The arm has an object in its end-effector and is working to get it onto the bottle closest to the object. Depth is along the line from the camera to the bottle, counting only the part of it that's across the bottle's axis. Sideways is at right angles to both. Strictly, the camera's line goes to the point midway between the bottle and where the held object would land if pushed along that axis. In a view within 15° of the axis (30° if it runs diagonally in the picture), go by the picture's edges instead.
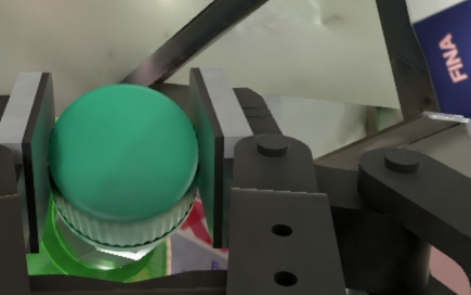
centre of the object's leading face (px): (124, 179)
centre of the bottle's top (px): (124, 203)
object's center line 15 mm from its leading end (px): (123, 150)
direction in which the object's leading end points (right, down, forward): [0.03, 0.53, 0.85]
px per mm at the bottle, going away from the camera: 3.8
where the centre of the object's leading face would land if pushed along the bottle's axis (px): (102, 192)

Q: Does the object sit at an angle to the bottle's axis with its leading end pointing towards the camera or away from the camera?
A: away

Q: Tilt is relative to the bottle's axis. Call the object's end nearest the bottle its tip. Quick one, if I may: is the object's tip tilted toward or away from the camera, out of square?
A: Away

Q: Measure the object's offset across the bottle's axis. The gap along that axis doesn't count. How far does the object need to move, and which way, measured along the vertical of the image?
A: 4.5 mm toward the bottom

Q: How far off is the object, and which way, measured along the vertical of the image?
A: 4.5 mm toward the top

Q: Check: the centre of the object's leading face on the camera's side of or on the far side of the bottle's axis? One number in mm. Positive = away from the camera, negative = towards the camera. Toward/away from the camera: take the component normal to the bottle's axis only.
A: -3.7

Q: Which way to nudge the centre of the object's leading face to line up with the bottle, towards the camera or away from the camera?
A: away
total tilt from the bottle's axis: 25°
